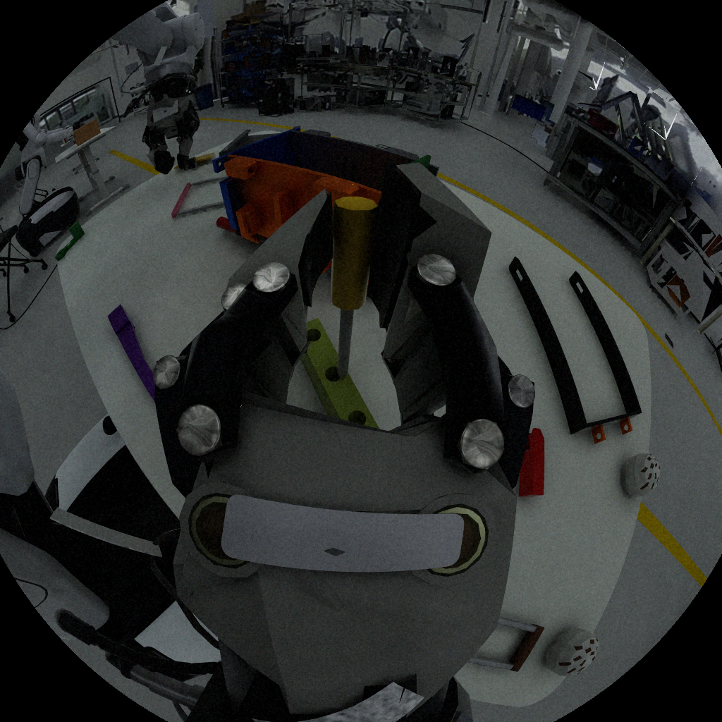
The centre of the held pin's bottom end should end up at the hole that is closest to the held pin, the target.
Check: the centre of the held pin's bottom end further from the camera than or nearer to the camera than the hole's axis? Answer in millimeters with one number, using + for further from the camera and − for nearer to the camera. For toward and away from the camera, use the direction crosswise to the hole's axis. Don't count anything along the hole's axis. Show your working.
Lower end at (342, 379), hole at (333, 374)
Gap along the axis ≈ 5.7 mm
Pushed straight in, it lands at (342, 383)
Its miss has a component of 8.5 px nearer to the camera
Scale that way ≈ 1.47 px/mm
Offset = 8.5 / 1.47 = 5.8 mm
Final answer: -5.8
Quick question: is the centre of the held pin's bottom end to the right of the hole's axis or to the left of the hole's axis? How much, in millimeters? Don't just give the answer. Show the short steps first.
Lower end at (342, 379), hole at (333, 374)
Gap along the axis ≈ 5.7 mm
Pushed straight in, it lands at (342, 383)
Its miss has a component of 9.1 px to the right
Scale that way ≈ 1.63 px/mm
Offset = 9.1 / 1.63 = 5.6 mm
Final answer: Right, 5.6 mm
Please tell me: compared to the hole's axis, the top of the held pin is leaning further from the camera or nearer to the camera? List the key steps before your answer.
If it were straight, the held pin would be seen about 25° from end-on
It's seen about 34° from end-on
Its top leans 34 - 25 = 9° further from the camera, so its lower end points nearer to the camera
Final answer: Further
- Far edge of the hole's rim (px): (333, 366)
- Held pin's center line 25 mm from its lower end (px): (344, 351)
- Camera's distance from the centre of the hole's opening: 17.5 cm
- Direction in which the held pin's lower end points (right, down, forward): [-0.09, 0.62, 0.78]
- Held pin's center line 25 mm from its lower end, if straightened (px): (344, 358)
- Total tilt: 9°
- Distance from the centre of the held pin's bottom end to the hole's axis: 8.0 mm
